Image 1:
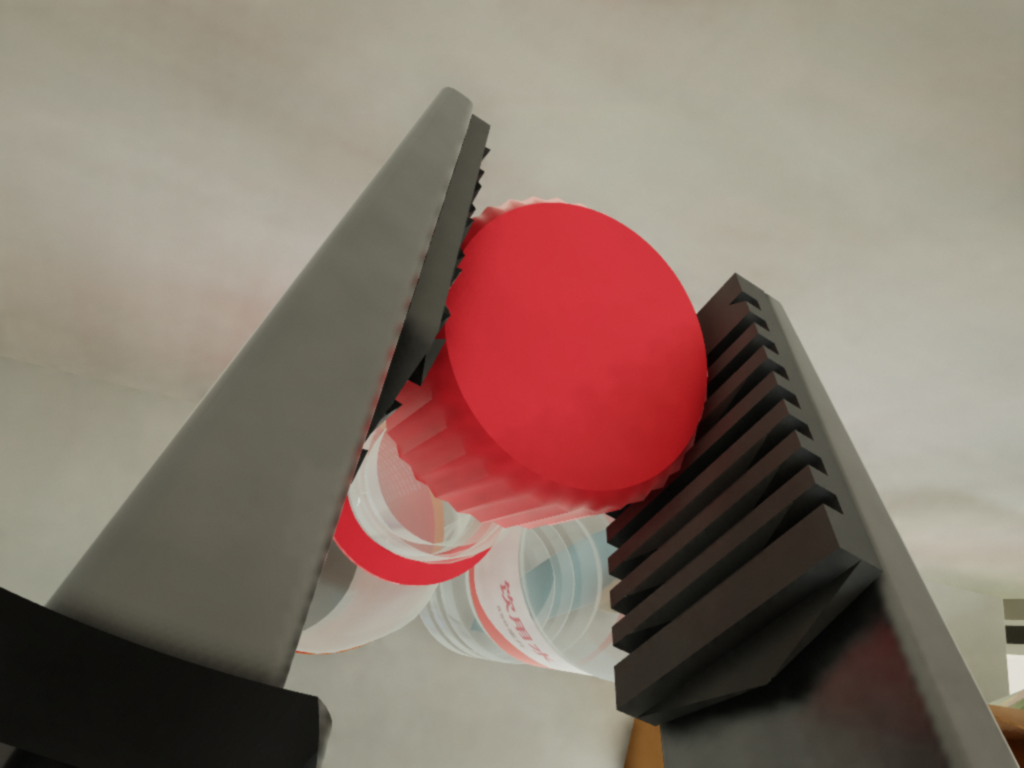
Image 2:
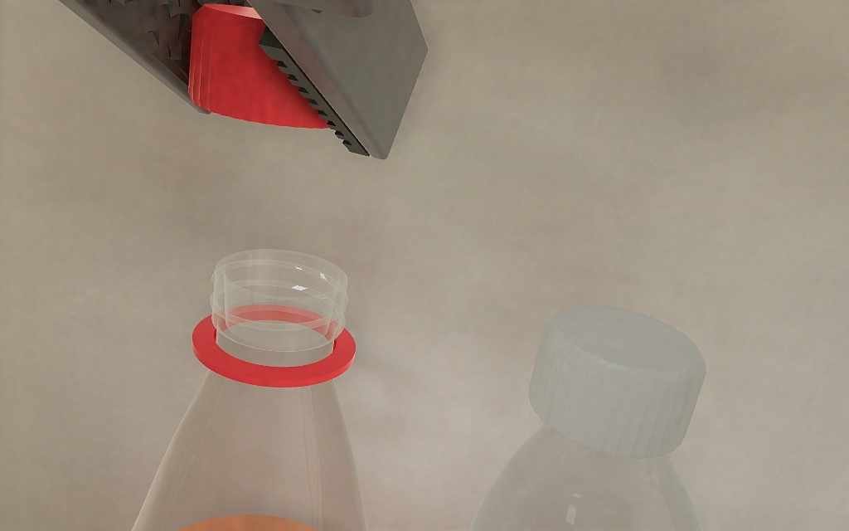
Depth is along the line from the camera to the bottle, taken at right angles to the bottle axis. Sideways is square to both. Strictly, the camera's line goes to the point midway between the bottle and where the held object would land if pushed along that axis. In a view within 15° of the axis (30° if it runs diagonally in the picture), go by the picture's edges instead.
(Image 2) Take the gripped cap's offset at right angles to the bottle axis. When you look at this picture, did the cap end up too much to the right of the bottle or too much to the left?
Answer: left
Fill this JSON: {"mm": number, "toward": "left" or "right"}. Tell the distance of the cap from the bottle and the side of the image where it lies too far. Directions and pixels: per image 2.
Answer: {"mm": 4.5, "toward": "left"}
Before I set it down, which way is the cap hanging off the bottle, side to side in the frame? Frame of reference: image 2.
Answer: Left
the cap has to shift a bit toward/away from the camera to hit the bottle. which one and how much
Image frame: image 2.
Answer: toward, 4.3 mm
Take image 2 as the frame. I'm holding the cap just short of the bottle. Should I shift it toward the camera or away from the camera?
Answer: I should shift it toward the camera.
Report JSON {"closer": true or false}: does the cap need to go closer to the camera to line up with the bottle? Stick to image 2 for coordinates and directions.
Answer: {"closer": true}
